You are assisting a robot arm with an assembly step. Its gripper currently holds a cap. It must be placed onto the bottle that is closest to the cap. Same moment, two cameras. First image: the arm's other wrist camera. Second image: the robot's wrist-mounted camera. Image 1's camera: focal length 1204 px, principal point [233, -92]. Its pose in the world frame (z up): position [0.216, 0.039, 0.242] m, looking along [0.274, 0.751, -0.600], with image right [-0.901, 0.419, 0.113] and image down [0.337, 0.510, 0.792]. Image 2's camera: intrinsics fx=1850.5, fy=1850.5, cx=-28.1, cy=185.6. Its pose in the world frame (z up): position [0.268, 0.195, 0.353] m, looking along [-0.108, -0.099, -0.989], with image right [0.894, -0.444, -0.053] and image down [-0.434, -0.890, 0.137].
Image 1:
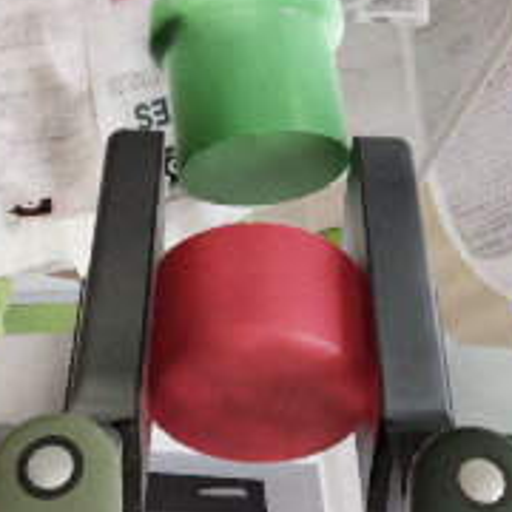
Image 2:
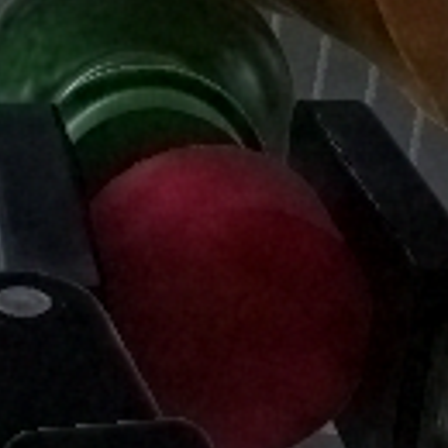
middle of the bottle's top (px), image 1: [264, 171]
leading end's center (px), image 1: [257, 291]
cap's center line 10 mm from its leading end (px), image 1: [255, 370]
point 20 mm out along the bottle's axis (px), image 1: [287, 336]
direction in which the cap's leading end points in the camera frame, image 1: [0.03, -0.58, 0.81]
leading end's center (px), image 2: [196, 270]
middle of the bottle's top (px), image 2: [154, 219]
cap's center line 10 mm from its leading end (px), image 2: [222, 326]
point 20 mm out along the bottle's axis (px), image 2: [165, 256]
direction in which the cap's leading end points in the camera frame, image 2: [-0.10, -0.42, 0.90]
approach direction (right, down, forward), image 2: [0.05, -0.14, 0.99]
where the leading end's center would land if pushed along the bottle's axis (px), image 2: [185, 240]
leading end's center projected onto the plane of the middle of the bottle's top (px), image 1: [241, 166]
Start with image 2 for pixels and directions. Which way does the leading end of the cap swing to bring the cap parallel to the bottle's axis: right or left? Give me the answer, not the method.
right
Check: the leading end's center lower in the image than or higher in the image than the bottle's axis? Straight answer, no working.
lower
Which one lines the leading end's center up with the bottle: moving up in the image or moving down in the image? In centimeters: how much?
up, 0.2 cm
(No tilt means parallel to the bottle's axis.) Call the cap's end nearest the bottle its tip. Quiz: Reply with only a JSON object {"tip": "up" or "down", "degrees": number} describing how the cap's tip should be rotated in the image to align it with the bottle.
{"tip": "down", "degrees": 17}
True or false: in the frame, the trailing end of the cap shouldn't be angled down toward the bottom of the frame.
True
